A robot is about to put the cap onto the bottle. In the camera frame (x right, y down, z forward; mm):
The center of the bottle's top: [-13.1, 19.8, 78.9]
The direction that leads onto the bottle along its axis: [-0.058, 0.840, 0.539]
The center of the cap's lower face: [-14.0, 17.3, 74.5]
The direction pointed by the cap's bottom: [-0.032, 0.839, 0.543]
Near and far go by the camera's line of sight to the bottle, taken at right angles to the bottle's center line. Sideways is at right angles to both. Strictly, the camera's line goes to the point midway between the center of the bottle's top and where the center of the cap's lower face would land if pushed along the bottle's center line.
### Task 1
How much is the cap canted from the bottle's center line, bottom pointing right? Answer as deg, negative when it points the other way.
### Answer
1
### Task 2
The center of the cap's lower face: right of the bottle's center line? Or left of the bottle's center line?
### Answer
left
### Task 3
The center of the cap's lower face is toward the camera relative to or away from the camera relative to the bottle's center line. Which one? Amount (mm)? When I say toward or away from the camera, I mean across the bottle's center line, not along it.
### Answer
toward, 2.1 mm
